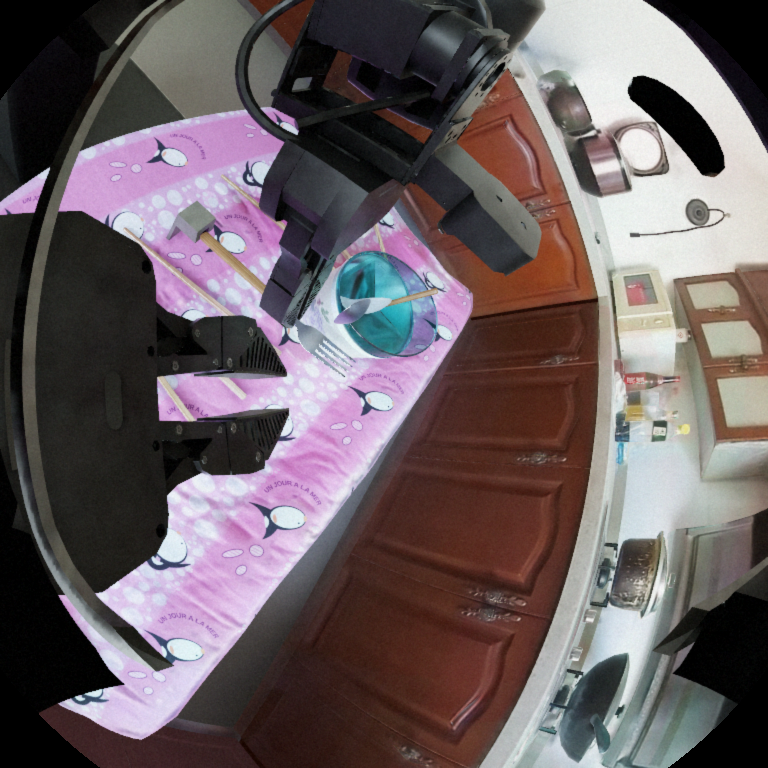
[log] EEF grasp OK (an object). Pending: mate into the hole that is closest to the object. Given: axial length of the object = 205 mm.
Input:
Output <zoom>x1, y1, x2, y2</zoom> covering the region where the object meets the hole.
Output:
<zoom>140, 160, 240, 260</zoom>
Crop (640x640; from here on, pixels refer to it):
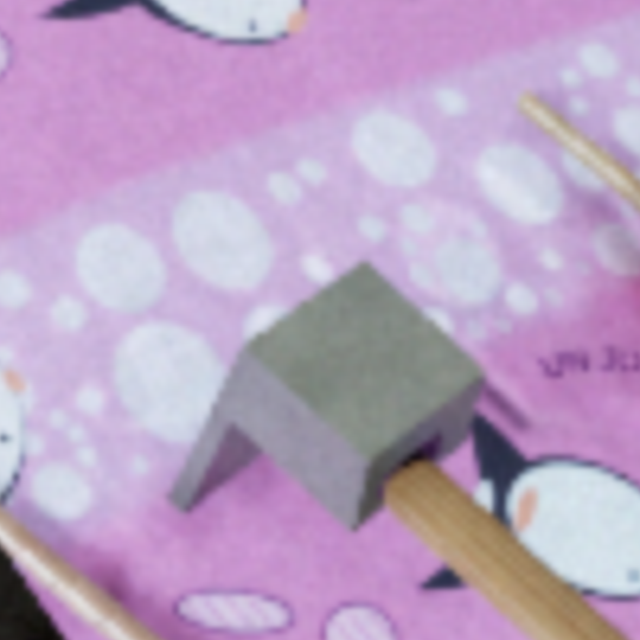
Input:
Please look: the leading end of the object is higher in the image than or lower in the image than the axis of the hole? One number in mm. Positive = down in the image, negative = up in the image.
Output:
2.4
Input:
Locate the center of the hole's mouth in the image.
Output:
[411, 465]
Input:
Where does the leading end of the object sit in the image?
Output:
[401, 476]
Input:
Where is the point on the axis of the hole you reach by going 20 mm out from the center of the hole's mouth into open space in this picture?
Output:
[495, 542]
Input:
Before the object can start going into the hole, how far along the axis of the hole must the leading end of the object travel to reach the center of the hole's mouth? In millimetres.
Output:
0.5 mm
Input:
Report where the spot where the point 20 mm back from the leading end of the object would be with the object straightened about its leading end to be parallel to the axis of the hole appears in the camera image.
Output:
[485, 554]
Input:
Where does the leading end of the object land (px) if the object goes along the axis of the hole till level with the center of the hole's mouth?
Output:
[399, 474]
